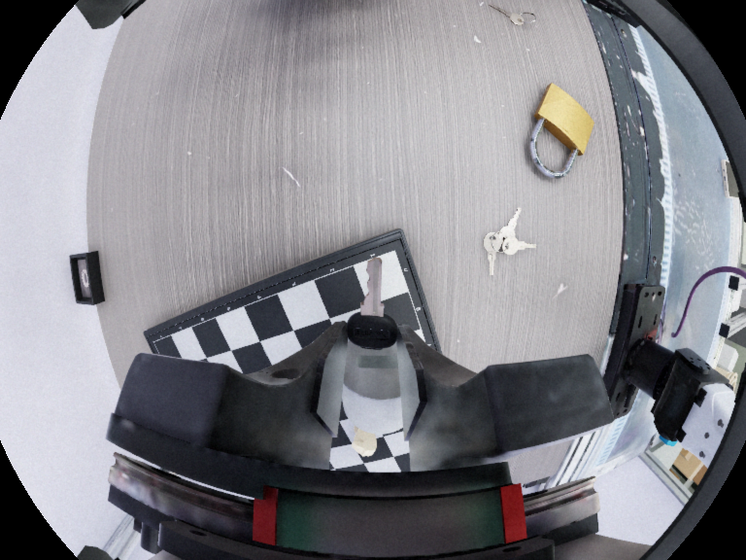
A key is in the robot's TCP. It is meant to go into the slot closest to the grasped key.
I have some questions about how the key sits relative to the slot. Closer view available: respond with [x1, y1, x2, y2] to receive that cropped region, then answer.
[250, 170, 470, 390]
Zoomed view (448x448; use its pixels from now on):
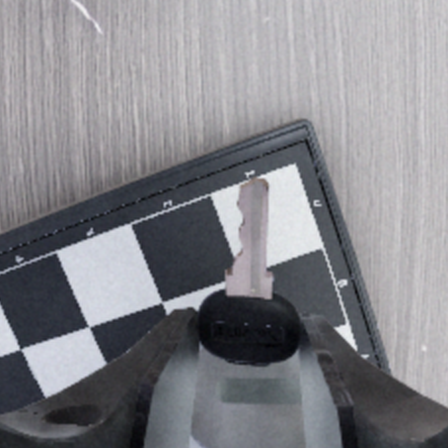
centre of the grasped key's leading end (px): (248, 357)
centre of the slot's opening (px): (268, 390)
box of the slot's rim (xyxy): [215, 377, 320, 403]
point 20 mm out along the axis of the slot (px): (269, 345)
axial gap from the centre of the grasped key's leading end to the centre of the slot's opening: 14.4 mm
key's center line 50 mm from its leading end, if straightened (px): (247, 206)
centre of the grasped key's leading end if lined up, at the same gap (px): (269, 358)
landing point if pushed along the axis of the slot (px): (248, 389)
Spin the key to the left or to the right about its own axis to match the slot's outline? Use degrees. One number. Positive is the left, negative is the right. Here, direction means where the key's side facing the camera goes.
-5
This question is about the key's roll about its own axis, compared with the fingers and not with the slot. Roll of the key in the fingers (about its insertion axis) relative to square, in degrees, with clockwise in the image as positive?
5°
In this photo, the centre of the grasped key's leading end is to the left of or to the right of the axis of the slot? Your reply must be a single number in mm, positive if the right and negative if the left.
-5.8
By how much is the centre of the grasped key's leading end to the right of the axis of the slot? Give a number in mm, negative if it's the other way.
-5.8
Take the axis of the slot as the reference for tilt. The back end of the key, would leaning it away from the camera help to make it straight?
Yes
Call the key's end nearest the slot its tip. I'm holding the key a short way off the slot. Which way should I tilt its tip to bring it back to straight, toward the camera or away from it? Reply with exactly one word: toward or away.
toward
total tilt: 9°
